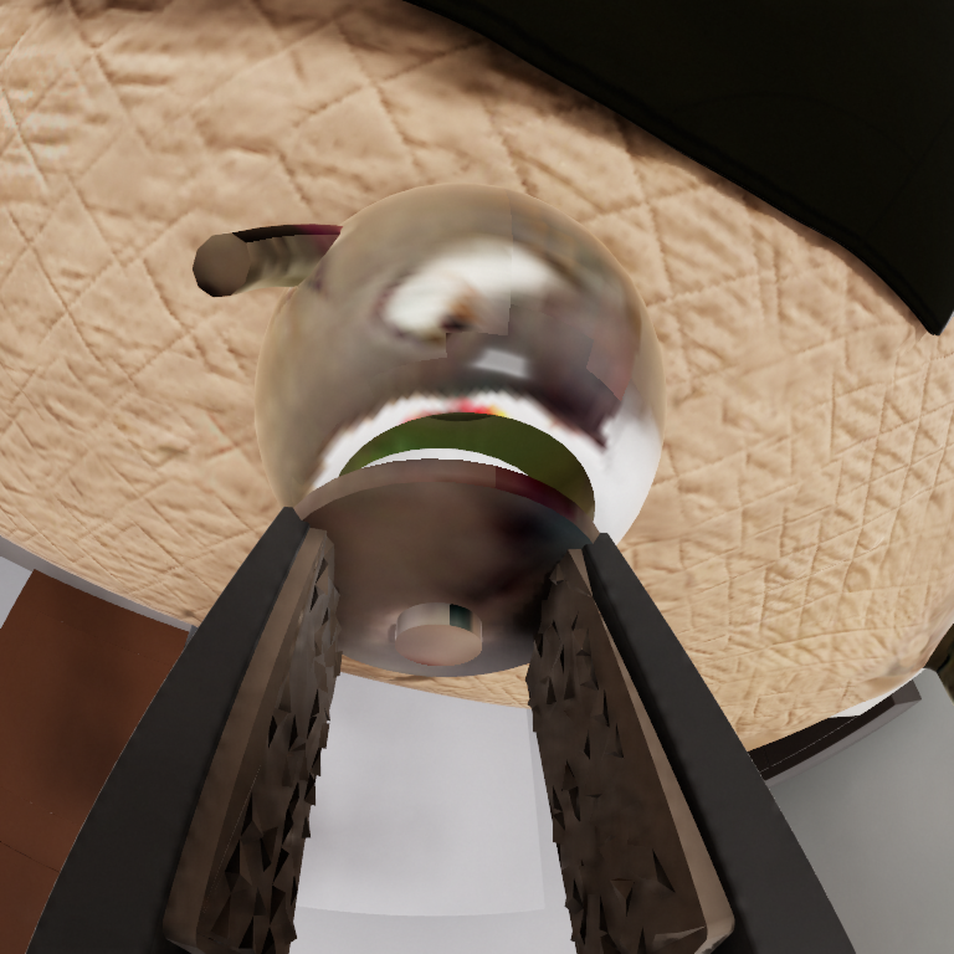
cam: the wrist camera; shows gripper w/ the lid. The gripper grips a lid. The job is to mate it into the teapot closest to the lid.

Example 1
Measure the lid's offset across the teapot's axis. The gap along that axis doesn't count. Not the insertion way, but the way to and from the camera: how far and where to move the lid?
1.9 mm closer to the camera

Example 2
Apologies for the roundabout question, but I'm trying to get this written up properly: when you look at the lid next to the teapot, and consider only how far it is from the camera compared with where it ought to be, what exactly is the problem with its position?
It's too far from the camera

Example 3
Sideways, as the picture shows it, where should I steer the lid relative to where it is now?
Further right

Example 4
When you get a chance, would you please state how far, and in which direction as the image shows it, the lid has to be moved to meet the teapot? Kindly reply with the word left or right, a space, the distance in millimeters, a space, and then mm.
right 3.2 mm
